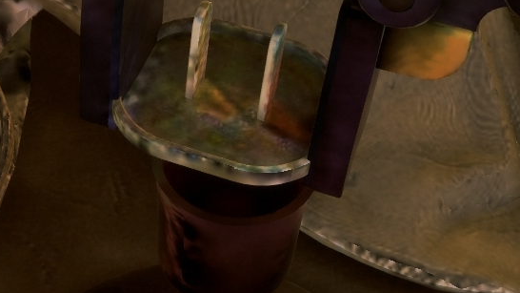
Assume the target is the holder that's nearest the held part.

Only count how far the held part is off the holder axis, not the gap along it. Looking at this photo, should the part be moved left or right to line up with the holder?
It should be moved right.

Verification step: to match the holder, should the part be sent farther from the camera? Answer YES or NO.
NO

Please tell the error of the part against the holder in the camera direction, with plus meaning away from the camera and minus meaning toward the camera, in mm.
+1.2 mm
